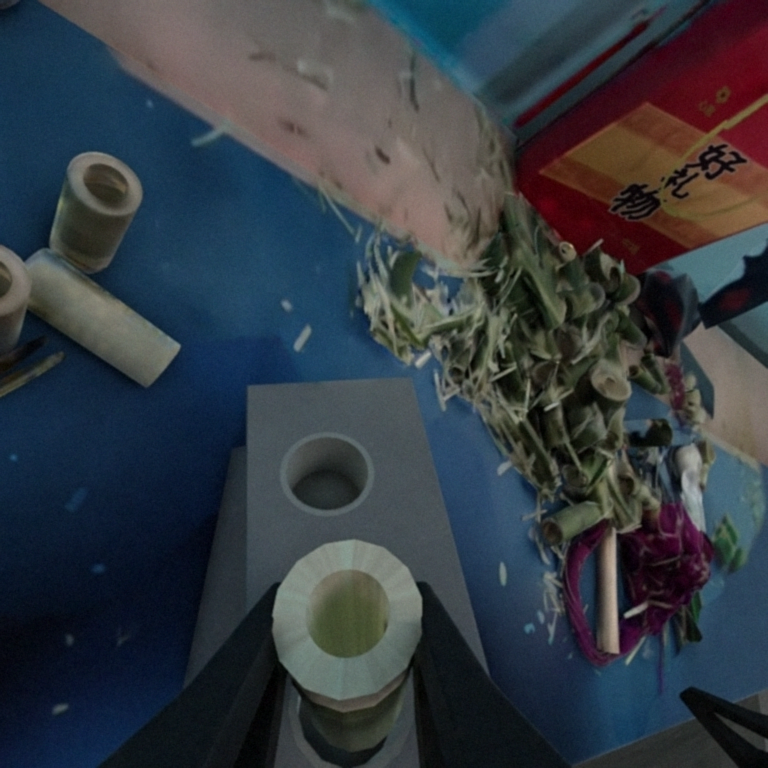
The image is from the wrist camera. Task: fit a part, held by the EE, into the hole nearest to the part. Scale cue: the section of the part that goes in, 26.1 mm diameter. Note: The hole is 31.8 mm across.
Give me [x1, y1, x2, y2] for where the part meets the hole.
[270, 528, 510, 768]
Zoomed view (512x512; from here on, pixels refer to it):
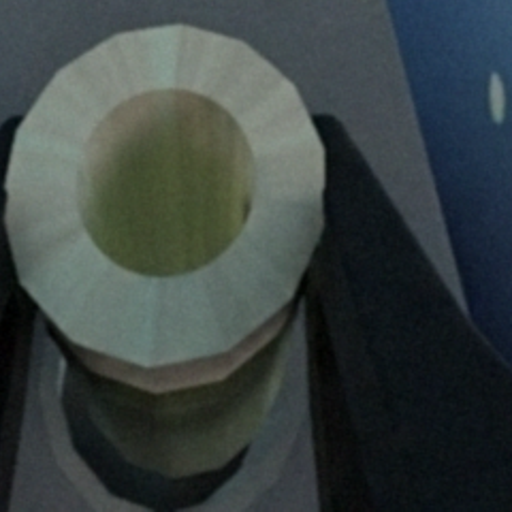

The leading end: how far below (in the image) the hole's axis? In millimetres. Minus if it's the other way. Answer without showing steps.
-0.4

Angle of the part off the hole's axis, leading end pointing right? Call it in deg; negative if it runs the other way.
6

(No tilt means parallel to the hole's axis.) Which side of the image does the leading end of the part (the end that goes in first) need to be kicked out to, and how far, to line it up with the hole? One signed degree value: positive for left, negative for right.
6°

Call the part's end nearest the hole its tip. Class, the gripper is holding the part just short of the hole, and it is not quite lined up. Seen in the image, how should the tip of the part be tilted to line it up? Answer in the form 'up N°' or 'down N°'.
up 5°
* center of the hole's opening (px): (176,364)
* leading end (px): (182,351)
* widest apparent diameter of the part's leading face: 238 px
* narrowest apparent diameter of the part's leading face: 198 px
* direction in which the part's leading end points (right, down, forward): [-0.02, 0.69, 0.72]

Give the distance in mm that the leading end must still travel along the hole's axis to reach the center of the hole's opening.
Hard to tell when looking along the axis: probably 0 to 15 mm. A side view would settle it.
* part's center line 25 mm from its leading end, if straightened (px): (200,322)
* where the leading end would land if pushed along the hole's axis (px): (177,360)
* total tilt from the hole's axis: 8°
